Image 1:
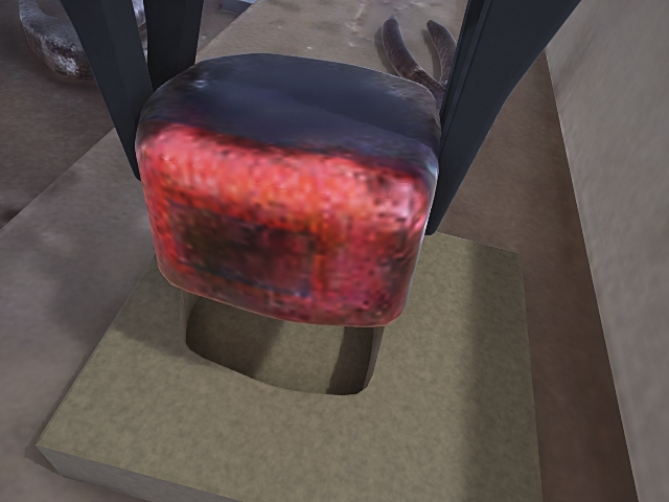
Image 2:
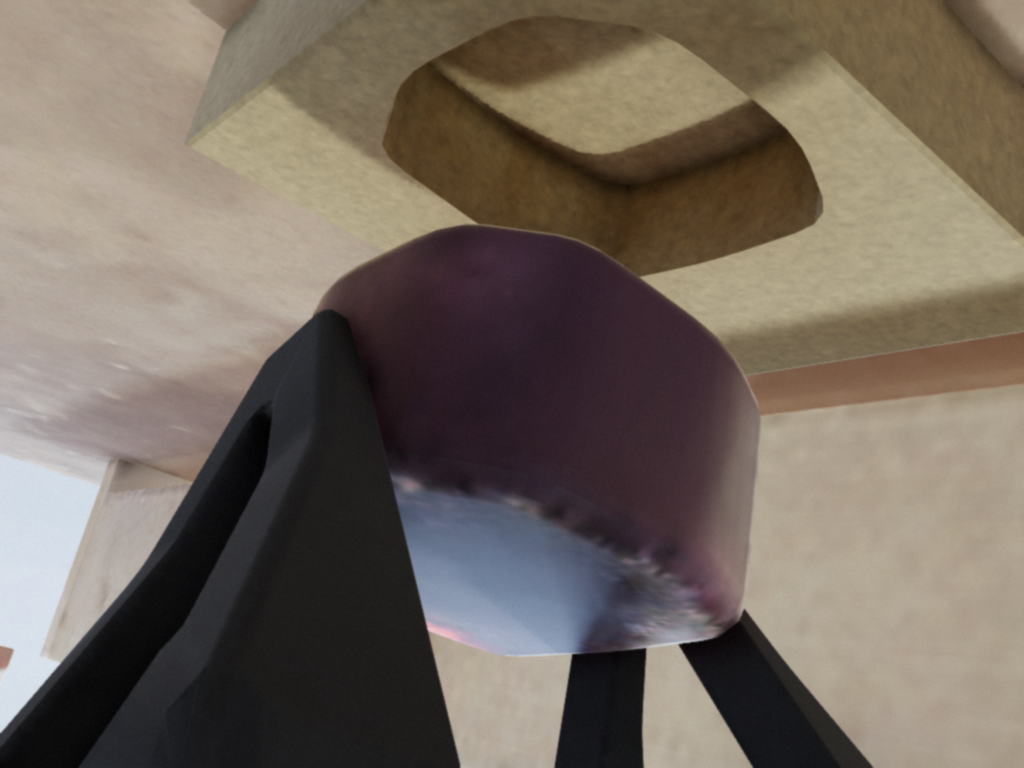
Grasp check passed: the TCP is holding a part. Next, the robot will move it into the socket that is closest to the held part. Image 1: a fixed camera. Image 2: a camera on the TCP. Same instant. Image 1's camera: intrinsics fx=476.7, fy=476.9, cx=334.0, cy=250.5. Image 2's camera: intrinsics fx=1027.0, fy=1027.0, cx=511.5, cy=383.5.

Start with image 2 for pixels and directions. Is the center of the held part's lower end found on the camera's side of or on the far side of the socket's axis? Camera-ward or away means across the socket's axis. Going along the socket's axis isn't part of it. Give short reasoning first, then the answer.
Image 2: leading end at (528, 367), socket at (592, 176)
Image 1: leading end at (297, 237), socket at (291, 294)
Let g be the gap along the axis, d the offset away from image 2's camera, and s the offset to the right in image 2
s ≈ -3.4 mm
In image 2 it looks 30.1 mm out along the axis: 0.86 g + 0.51 d + 0.01 s = 30.1
In image 1 it looks 14.7 mm out along the axis: 0.59 g - 0.71 d + 0.39 s = 14.7
Solving: g = 32.4 mm, d = 4.4 mm
So: Far side
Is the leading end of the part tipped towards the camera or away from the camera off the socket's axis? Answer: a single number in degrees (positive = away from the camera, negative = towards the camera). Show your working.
If it were straight, the part would be seen about 70° from end-on
It's seen about 60° from end-on
Its rear end leans 70 - 60 = 10° towards the camera, so its leading end points away from the camera
So: +10
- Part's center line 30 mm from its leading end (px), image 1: (301, 128)
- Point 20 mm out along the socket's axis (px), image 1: (297, 253)
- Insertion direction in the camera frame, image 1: [-0.16, 0.65, 0.74]
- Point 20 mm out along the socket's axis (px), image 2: (568, 288)
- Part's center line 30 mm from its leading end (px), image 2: (487, 549)
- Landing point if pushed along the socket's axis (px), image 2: (569, 185)
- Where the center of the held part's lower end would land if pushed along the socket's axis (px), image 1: (286, 308)
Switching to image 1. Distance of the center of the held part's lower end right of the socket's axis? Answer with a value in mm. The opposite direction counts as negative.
-0.8
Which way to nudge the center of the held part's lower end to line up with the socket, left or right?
Right
